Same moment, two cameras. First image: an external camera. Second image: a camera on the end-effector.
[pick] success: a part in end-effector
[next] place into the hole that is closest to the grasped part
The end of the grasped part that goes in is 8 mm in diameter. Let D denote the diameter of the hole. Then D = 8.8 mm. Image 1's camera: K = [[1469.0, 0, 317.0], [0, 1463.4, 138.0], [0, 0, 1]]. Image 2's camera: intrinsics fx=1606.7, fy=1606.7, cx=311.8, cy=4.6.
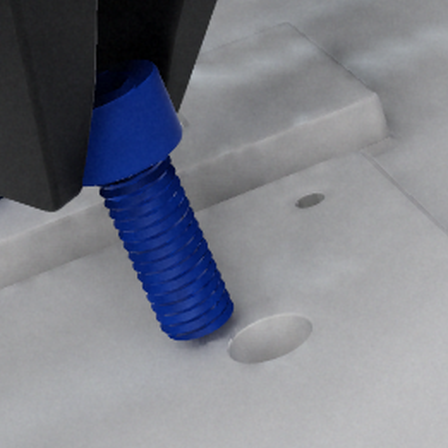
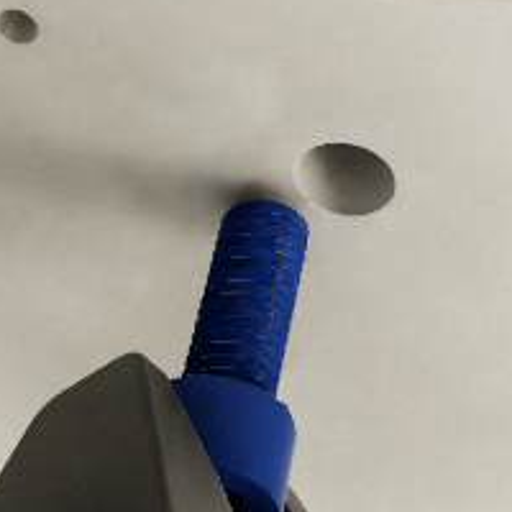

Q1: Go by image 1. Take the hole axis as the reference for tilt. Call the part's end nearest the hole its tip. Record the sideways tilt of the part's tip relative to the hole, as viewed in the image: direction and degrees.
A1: Right, 3°
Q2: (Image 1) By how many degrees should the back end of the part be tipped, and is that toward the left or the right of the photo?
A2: 3°, toward the right.
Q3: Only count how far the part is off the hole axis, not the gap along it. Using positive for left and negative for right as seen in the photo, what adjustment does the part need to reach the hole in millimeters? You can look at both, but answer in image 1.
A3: -6.3 mm
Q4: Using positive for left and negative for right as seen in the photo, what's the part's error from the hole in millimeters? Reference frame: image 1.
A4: +6.3 mm
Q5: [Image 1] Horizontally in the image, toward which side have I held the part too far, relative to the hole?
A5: The left.
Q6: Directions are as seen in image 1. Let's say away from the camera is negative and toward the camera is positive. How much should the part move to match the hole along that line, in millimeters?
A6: +6.3 mm
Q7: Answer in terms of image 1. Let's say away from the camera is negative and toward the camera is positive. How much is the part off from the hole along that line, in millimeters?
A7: -6.3 mm
